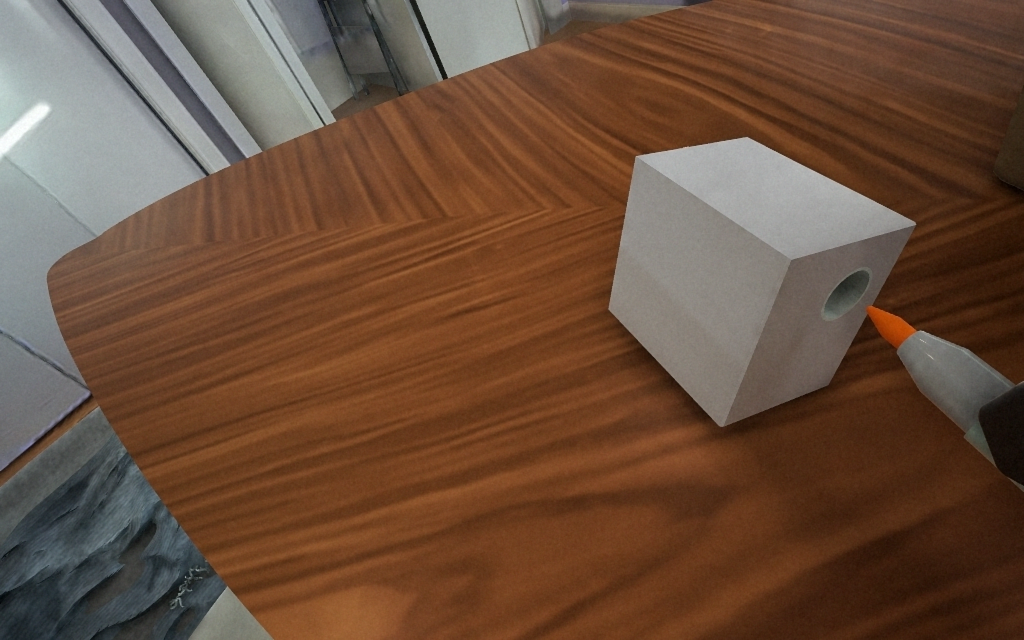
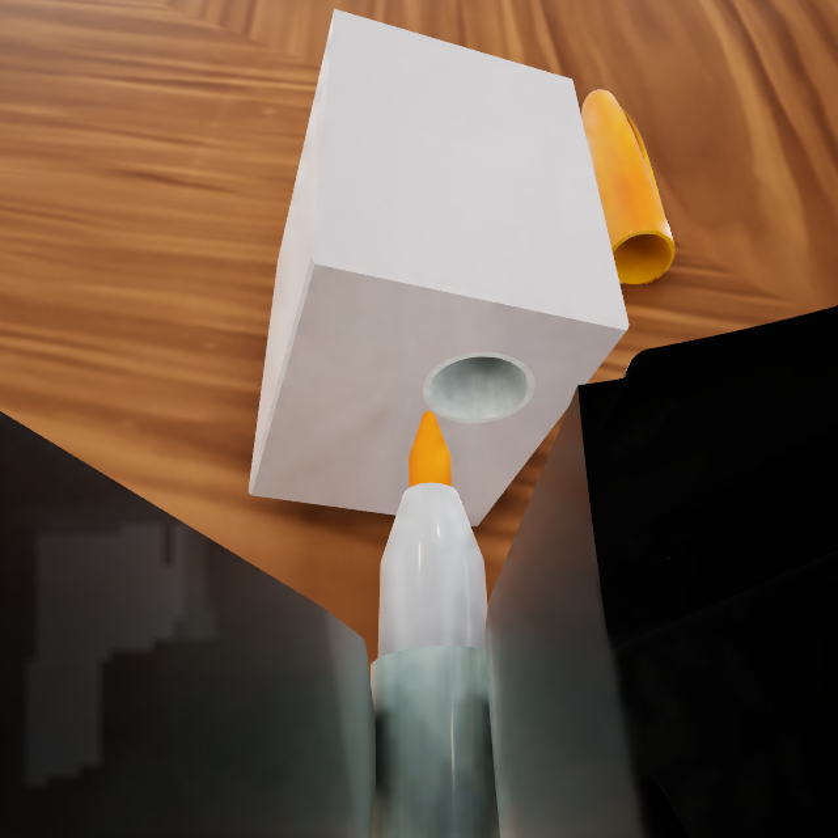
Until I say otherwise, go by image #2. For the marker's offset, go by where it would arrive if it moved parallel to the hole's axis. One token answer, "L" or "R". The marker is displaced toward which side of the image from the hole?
L
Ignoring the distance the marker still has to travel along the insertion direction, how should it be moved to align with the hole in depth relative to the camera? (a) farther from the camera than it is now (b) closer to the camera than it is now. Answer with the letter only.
a
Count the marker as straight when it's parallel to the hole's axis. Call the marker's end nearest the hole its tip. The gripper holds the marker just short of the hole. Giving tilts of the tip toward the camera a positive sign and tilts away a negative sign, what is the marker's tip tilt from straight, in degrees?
+9°
